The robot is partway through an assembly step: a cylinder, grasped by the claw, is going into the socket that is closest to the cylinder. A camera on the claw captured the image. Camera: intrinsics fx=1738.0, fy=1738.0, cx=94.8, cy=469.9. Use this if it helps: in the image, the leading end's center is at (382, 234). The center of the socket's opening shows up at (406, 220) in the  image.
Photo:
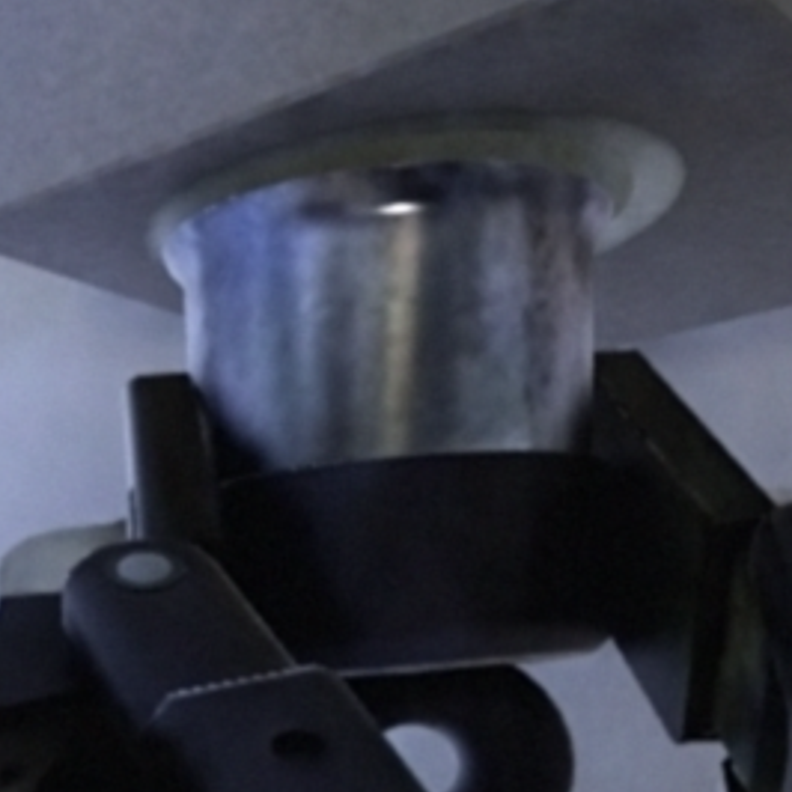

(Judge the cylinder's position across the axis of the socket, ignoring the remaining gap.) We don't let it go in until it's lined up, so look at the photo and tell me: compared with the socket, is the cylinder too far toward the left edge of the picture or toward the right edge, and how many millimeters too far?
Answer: Toward the left edge, 2.4 mm
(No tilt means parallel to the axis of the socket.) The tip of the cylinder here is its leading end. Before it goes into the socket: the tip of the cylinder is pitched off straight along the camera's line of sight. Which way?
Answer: Toward the lens
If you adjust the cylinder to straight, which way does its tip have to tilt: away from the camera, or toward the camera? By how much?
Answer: Away from the camera, 3 degrees
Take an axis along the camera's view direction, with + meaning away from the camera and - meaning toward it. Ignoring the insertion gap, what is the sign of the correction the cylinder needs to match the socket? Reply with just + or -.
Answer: +
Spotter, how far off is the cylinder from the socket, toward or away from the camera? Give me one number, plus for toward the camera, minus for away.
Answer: +6.3 mm
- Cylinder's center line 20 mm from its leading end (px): (394, 438)
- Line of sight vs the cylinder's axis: 73°
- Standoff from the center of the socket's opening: 3.5 mm
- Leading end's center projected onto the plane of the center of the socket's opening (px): (380, 200)
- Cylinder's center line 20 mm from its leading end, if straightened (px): (397, 436)
